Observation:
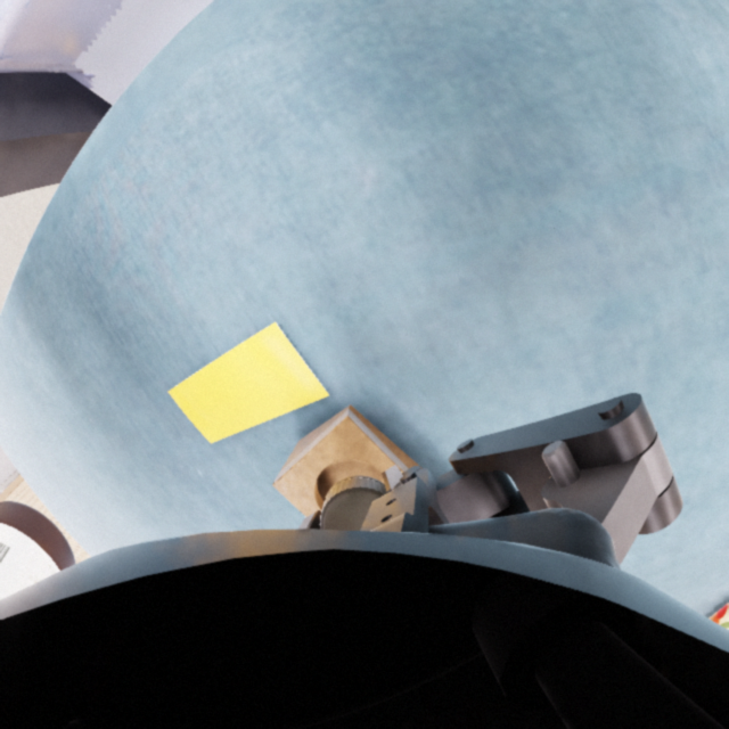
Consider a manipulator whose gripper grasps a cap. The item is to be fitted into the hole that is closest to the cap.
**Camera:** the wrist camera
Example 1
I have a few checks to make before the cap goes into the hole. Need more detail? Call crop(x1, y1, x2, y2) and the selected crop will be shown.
crop(270, 400, 460, 590)
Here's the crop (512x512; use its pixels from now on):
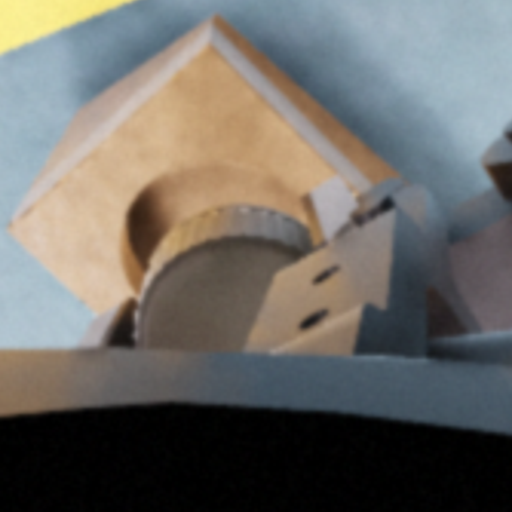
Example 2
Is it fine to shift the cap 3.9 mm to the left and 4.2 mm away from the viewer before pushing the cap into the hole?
Not yet. Swing the cap's back end 9 degrees away from the viewer, pivoting on its leading end. Then make that move, and slide it straight in.
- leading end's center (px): [245, 300]
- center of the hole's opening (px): [220, 253]
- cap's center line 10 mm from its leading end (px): [246, 321]
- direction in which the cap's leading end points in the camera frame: [-0.02, 0.09, 1.00]
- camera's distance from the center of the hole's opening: 18.0 cm
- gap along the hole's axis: 27.3 mm
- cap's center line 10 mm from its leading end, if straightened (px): [246, 331]
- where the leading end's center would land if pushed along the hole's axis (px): [243, 231]
